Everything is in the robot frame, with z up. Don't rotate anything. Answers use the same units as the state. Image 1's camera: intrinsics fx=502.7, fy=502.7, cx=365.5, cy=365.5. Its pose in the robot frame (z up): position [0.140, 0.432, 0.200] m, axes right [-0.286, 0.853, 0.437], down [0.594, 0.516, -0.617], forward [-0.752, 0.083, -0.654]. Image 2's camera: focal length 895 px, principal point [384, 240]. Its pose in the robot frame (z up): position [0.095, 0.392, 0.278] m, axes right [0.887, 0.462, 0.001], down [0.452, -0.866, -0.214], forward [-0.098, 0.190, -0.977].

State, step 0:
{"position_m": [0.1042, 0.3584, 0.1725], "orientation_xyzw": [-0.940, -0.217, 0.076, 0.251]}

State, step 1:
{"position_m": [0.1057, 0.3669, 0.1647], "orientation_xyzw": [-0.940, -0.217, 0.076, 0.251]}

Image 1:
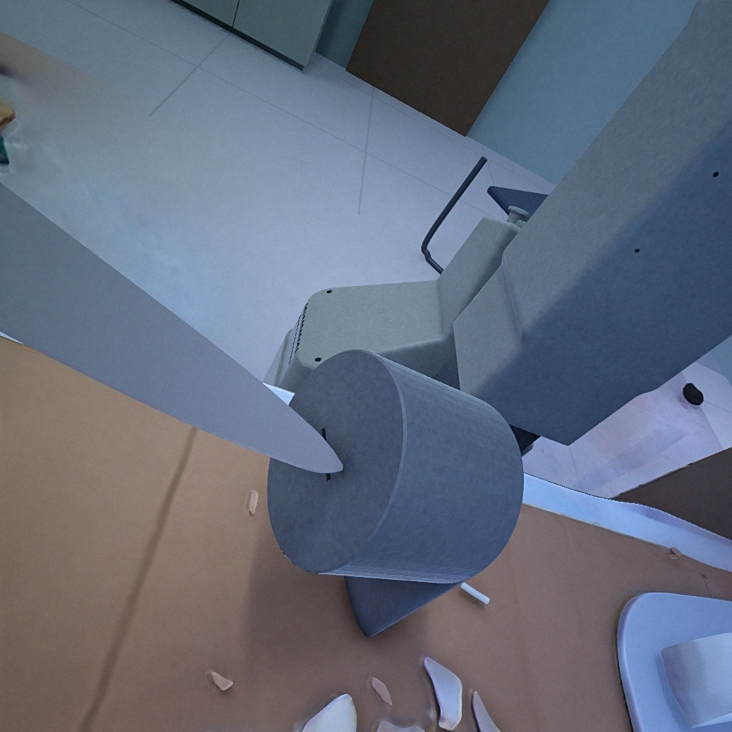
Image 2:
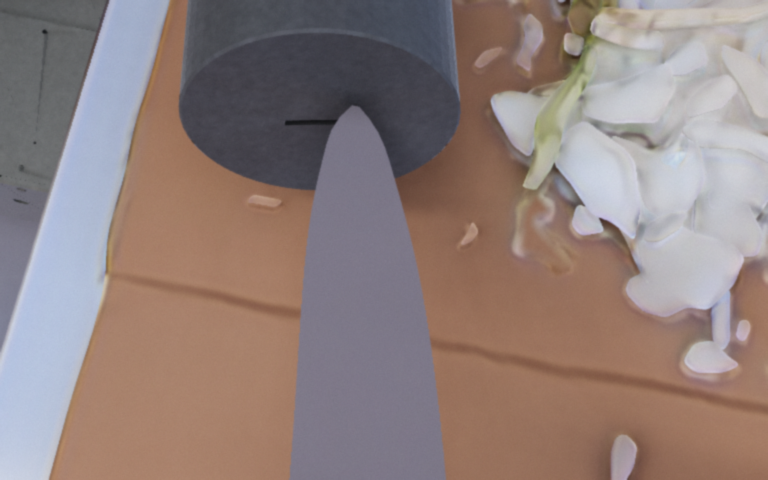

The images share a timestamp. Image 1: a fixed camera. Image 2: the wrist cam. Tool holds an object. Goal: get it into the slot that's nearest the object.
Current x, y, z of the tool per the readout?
[0.1057, 0.3669, 0.1647]
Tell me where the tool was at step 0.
[0.1042, 0.3584, 0.1725]
